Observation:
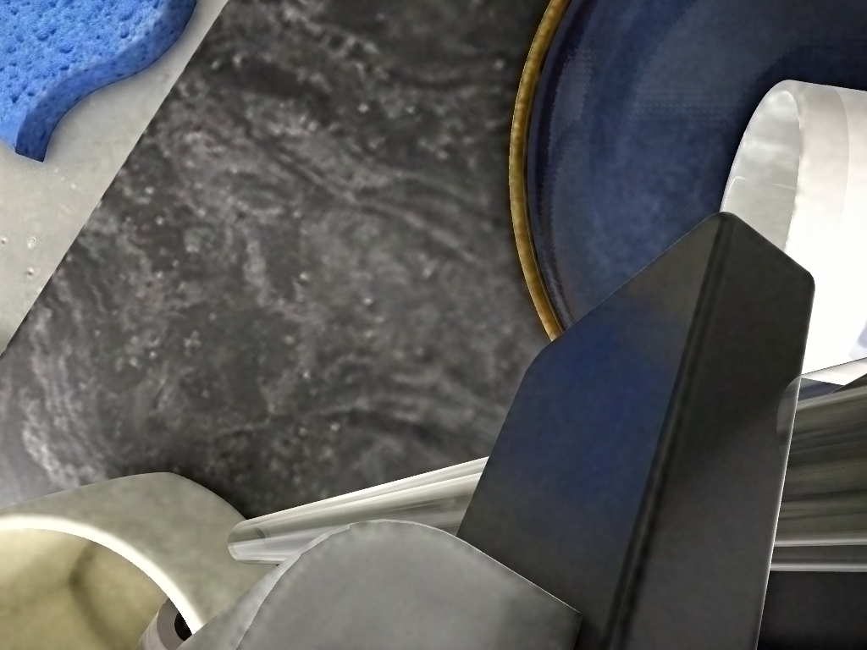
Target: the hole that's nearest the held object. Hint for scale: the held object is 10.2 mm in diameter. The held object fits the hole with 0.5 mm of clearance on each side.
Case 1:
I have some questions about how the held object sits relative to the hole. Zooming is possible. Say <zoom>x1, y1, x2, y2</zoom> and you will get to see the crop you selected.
<zoom>80, 390, 340, 650</zoom>
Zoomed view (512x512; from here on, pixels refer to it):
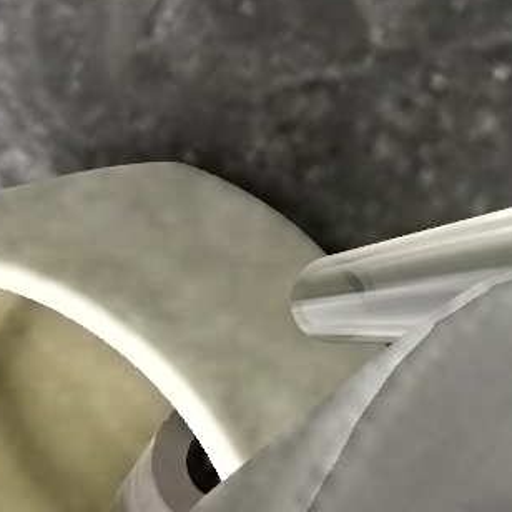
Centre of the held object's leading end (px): (333, 299)
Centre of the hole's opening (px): (224, 460)
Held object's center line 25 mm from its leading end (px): (369, 294)
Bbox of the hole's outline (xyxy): [186, 422, 262, 499]
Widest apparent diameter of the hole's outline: 78 px
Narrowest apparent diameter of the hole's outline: 75 px
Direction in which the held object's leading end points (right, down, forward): [-0.33, 0.23, 0.92]
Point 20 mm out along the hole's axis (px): (255, 422)
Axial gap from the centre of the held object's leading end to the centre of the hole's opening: 69.5 mm
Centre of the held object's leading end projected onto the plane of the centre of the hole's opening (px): (212, 455)

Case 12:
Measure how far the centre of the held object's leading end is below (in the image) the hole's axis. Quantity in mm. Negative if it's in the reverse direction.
-0.5

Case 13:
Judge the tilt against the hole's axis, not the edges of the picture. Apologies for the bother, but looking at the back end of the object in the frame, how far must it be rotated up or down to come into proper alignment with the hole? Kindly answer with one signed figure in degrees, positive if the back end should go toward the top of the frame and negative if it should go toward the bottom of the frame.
+18°

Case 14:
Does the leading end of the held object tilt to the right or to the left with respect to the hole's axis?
Right
